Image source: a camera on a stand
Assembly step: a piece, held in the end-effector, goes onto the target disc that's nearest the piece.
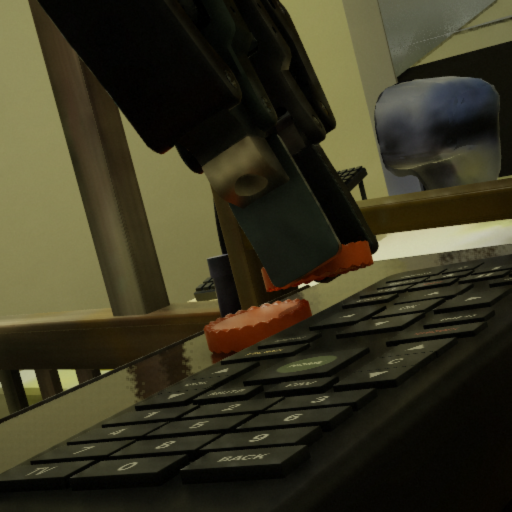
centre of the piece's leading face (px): [320, 278]
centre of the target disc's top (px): [255, 314]
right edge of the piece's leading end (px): [373, 264]
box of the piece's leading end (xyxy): [266, 263, 374, 292]
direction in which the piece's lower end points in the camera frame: [0.25, 0.97, -0.08]
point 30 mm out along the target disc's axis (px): [229, 215]
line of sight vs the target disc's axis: 80.6°
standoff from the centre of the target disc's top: 0.0063 m
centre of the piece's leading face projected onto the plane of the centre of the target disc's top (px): [325, 299]

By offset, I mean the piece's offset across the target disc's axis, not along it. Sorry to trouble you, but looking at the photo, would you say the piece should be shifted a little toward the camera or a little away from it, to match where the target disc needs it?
away

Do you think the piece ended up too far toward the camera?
Yes

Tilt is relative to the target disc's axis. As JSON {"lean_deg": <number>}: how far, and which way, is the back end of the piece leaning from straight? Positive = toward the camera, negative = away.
{"lean_deg": -11.0}

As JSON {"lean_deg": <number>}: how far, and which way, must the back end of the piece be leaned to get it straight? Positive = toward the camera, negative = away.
{"lean_deg": 11.0}
